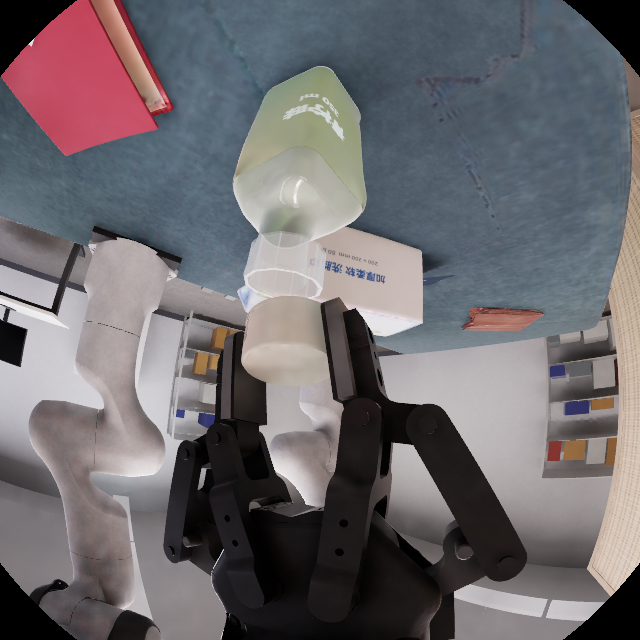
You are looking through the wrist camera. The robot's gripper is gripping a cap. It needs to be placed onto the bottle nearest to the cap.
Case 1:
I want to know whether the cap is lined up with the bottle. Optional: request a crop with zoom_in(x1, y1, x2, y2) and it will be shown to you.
zoom_in(190, 220, 380, 410)
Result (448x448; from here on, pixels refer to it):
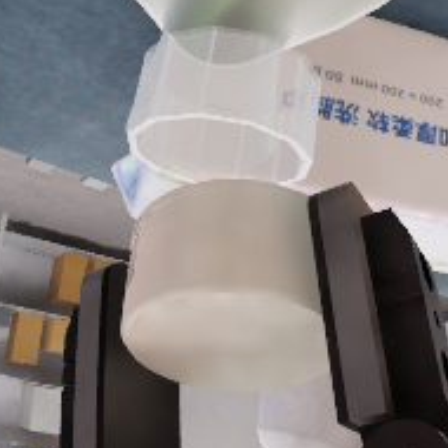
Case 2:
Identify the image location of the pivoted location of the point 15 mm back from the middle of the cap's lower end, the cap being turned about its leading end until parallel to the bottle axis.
(228, 332)
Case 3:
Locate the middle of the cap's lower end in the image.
(239, 249)
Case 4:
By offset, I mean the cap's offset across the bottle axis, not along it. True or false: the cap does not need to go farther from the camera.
True
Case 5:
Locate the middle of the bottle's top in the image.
(218, 156)
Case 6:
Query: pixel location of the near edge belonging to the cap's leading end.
(249, 179)
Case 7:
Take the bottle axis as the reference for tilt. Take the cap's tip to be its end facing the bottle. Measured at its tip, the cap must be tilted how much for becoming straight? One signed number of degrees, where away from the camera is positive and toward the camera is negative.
-20.9°
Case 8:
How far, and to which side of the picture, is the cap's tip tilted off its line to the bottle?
3.2° to the left
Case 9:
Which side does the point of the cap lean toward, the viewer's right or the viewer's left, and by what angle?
The viewer's left, 3.2°
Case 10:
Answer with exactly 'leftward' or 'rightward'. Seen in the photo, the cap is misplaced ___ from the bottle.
rightward
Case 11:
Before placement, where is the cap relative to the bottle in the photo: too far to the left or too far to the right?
It's too far to the right.
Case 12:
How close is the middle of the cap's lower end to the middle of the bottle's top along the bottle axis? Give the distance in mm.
14.3 mm
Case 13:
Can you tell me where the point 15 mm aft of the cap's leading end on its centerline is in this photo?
(235, 323)
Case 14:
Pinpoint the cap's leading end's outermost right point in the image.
(344, 259)
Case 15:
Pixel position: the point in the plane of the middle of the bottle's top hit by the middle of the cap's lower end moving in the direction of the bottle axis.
(249, 176)
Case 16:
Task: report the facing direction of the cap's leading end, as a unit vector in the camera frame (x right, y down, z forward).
[-0.02, -0.80, 0.59]
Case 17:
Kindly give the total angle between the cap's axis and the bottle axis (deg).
21.1
